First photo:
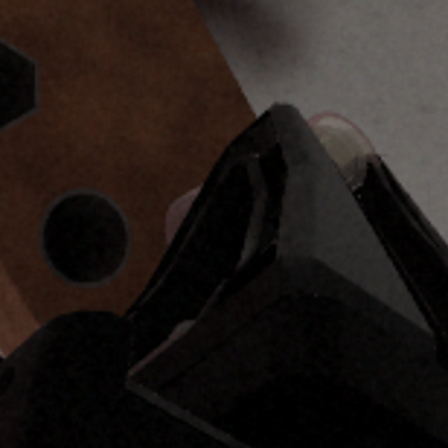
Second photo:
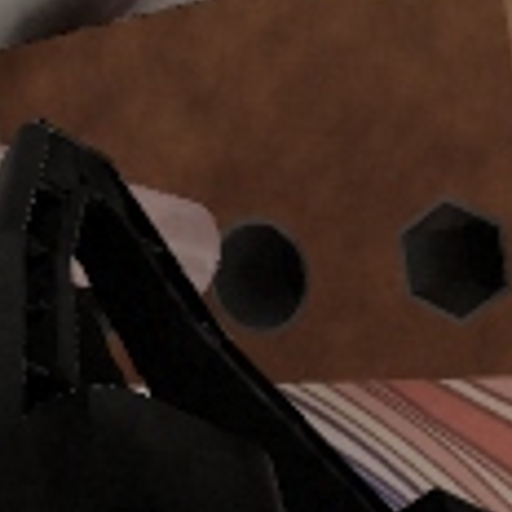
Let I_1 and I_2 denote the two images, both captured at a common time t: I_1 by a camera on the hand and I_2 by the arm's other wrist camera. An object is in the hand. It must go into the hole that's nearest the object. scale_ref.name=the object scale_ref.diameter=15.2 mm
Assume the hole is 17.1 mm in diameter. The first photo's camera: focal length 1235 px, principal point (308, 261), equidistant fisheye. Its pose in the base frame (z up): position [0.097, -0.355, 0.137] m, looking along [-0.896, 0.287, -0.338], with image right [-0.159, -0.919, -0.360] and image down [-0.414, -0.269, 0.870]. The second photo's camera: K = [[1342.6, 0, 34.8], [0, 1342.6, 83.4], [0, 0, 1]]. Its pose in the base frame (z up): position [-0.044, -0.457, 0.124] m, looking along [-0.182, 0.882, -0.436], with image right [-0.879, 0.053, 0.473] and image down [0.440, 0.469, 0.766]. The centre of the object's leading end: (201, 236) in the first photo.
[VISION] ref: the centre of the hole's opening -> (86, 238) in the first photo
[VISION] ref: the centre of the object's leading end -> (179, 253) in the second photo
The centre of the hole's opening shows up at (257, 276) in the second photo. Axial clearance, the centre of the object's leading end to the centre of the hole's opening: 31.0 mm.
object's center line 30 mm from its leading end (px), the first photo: (315, 173)
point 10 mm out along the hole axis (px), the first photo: (106, 231)
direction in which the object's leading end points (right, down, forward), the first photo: [-0.65, 0.31, 0.70]
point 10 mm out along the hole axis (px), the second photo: (223, 282)
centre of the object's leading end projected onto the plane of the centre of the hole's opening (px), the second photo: (291, 238)
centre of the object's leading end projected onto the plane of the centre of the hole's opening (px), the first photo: (126, 256)
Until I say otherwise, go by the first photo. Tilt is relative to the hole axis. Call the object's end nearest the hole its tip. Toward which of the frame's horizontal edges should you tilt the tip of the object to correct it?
Toward the top edge
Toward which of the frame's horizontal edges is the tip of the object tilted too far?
Toward the bottom edge
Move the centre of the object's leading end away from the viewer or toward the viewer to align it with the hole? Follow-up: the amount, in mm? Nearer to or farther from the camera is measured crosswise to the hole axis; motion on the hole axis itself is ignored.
toward, 7.2 mm
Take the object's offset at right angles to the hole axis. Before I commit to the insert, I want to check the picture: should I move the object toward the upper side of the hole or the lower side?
Move it toward the upper side in the picture.
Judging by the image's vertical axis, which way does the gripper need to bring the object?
Up
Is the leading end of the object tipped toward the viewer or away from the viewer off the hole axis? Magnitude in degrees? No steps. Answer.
toward, 13°
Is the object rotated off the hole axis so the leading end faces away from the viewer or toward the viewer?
toward
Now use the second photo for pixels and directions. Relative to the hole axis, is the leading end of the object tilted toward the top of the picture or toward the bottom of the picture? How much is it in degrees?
down, 15°
